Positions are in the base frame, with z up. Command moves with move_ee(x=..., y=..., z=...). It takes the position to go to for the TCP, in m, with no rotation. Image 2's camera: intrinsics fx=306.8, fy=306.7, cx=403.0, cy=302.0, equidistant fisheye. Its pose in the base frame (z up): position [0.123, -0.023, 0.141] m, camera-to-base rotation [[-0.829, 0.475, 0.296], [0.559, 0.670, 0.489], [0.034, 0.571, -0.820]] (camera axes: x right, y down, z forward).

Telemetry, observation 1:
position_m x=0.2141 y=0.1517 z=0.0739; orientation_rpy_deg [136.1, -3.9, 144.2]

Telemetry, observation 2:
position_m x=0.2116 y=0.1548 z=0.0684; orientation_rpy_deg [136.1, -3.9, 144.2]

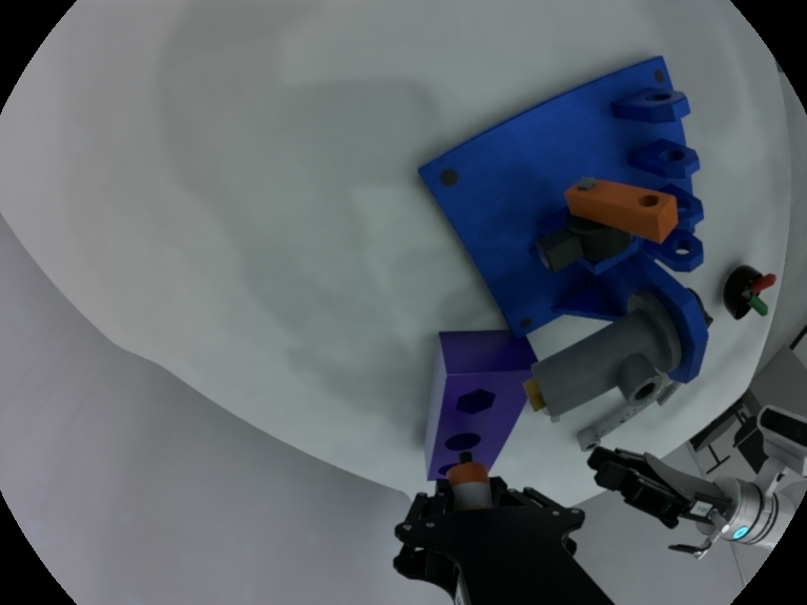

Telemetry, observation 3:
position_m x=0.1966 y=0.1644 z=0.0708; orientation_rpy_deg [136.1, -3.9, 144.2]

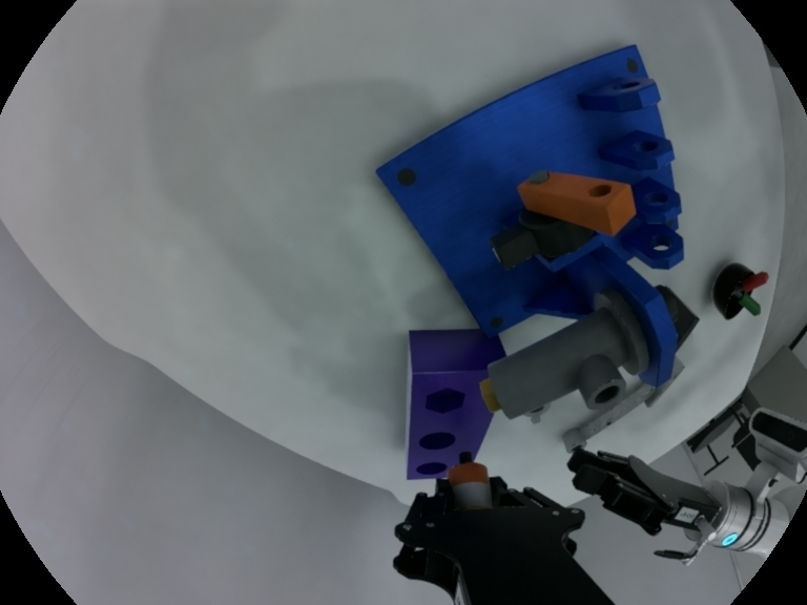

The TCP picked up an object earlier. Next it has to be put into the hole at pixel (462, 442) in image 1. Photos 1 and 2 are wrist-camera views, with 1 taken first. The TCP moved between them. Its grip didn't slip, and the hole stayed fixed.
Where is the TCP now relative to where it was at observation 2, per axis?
x=-0.0150 y=0.0096 z=0.0024
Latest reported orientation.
[136.1, -3.9, 144.2]
